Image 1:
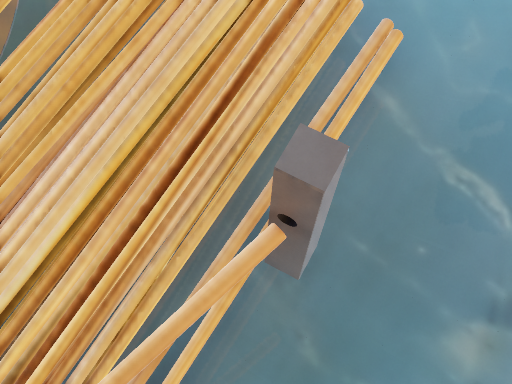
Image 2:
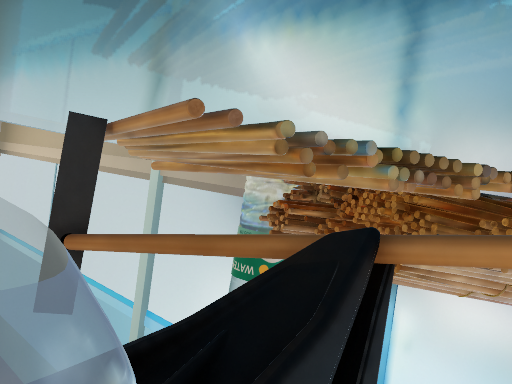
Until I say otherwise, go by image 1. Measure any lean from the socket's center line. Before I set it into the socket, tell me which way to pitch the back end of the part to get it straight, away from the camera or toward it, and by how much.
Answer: Toward the camera by 14°
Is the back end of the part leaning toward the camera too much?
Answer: No
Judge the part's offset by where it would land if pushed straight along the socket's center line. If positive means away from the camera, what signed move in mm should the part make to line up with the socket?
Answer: -0.7 mm
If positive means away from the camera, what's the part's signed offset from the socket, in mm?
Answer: +0.7 mm
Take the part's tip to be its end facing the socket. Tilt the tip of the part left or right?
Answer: Left
